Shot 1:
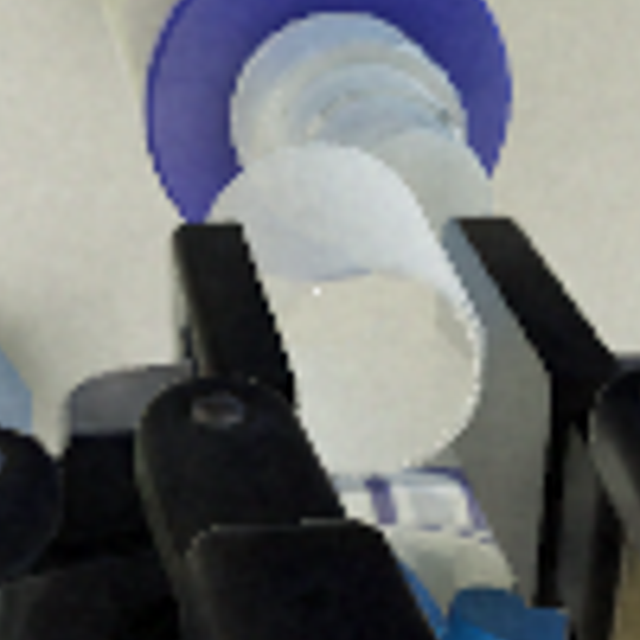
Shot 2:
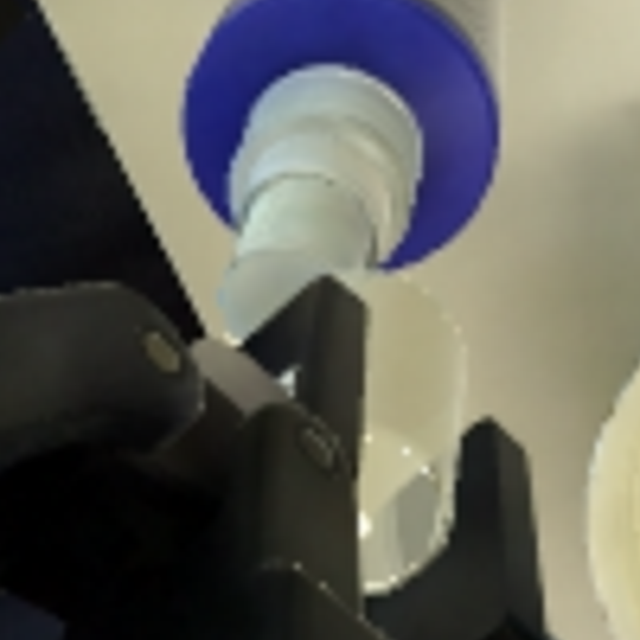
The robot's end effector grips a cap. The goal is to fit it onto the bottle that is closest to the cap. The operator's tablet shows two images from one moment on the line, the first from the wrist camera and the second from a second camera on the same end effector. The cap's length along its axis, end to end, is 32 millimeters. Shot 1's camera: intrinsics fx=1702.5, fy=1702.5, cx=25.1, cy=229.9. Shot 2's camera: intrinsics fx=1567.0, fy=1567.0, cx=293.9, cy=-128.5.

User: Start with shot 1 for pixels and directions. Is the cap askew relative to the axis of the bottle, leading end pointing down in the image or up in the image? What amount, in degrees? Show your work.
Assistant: Leading end at (312, 251)
30 mm back along its center line: (368, 368)
If it were straight, that would be at (365, 348)
The difference has a component of 20.3 px down in the image
At about 10.23 px/mm, that's 20.3 / 10.23 = 2.0 mm
Its back end leans asin(2.0 / 30) = 4° that way, so its leading end points up in the image
Answer: 4° up
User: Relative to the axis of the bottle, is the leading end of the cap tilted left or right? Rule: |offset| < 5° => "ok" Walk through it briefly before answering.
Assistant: Leading end at (312, 251)
30 mm back along its center line: (368, 368)
If it were straight, that would be at (365, 348)
The difference has a component of 4.0 px right
At about 10.88 px/mm, that's 4.0 / 10.88 = 0.4 mm
Its back end leans asin(0.4 / 30) = 1° that way, so its leading end points left
Answer: ok
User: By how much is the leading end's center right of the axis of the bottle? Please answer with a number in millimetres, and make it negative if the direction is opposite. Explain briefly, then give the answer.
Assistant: Leading end at (312, 251), bottle at (414, 208)
Gap along the axis ≈ 2.0 mm
Pushed straight on, it lands at (309, 246)
Its miss has a component of 102.8 px left
Scale that way ≈ 9.14 px/mm
Offset = 102.8 / 9.14 = 11.2 mm
Answer: -11.2
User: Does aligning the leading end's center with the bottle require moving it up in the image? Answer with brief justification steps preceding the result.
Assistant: Leading end at (312, 251), bottle at (414, 208)
Gap along the axis ≈ 2.0 mm
Pushed straight on, it lands at (309, 246)
Its miss has a component of 37.8 px down in the image
Scale that way ≈ 8.79 px/mm
Offset = 37.8 / 8.79 = 4.3 mm
Answer: yes
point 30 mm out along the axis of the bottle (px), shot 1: (486, 297)
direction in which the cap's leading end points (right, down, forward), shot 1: [-0.02, -0.35, 0.94]
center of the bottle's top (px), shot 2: (285, 308)
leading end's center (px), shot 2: (368, 358)
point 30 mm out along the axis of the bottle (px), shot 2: (243, 455)
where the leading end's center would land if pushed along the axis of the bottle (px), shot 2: (370, 349)
